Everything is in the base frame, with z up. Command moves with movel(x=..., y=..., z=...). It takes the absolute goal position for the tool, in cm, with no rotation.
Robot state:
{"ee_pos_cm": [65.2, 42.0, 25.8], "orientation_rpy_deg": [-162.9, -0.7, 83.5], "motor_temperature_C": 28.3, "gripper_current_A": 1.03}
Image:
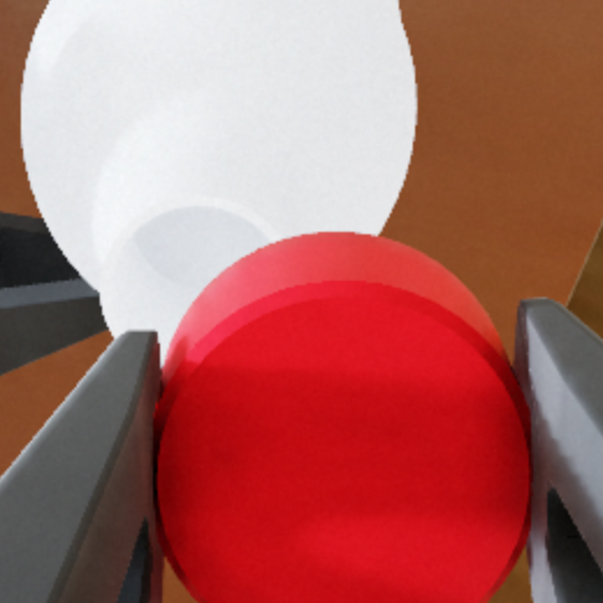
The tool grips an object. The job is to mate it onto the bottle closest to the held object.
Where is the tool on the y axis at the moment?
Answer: 42.0
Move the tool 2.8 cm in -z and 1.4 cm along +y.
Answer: movel(x=65.2, y=43.4, z=23.0)
